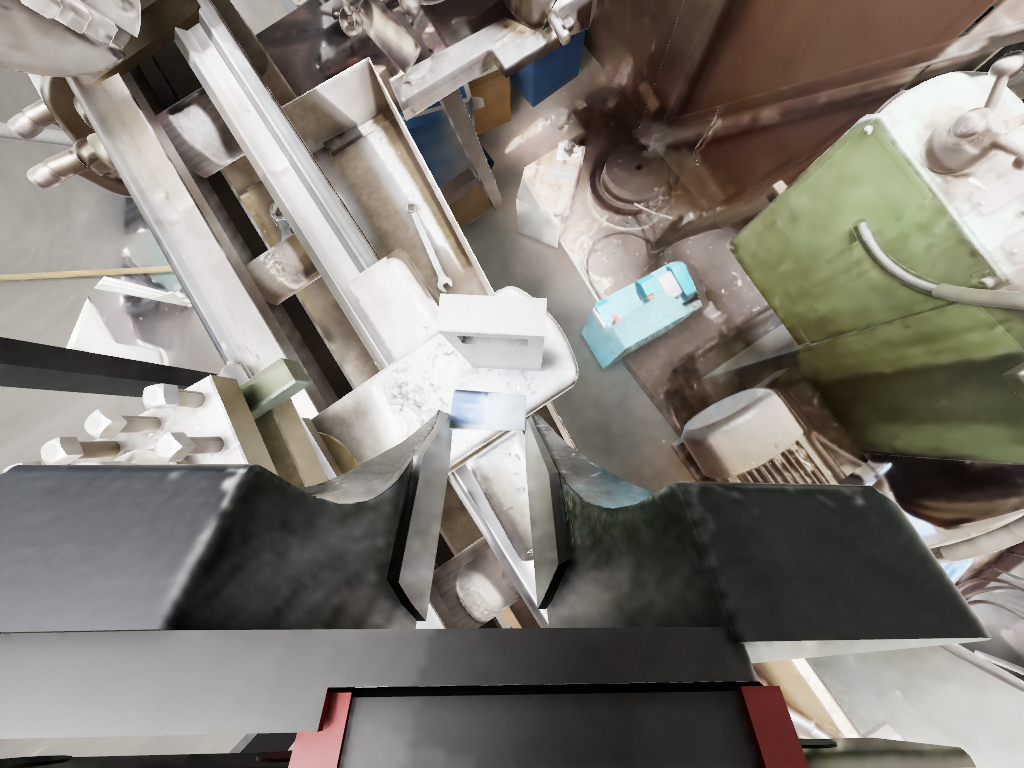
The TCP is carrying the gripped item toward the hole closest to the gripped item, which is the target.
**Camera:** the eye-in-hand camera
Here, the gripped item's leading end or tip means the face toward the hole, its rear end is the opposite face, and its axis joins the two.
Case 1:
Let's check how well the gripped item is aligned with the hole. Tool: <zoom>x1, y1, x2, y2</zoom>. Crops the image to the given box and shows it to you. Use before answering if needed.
<zoom>410, 270, 600, 460</zoom>
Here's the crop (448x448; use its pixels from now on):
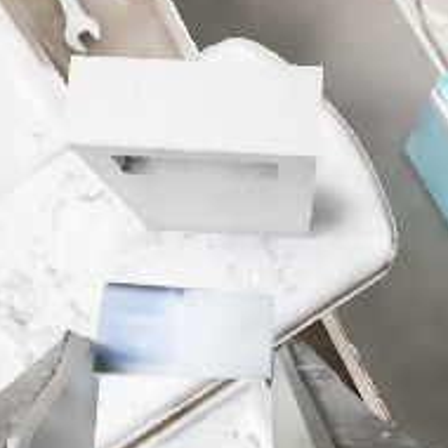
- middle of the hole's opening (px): (197, 168)
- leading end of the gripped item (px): (188, 289)
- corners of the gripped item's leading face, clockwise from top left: (99, 279), (276, 293), (267, 298), (106, 285)
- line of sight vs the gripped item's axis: 86°
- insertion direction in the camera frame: [0.07, -0.99, 0.12]
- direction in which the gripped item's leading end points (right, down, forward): [0.07, -0.99, 0.09]
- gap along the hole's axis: 23.6 mm
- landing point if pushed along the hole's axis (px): (198, 154)
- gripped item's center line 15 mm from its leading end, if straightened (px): (181, 378)
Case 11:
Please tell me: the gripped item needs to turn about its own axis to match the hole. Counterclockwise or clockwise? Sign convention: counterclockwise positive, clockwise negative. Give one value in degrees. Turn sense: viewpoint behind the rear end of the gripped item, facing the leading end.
7
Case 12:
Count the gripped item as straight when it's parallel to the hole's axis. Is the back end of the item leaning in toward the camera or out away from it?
away
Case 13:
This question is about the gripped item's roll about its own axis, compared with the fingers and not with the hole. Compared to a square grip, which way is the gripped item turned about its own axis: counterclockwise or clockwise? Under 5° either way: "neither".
neither
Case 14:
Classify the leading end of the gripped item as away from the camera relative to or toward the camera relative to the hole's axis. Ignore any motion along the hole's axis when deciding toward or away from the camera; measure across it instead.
toward
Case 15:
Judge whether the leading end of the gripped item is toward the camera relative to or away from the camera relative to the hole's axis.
toward
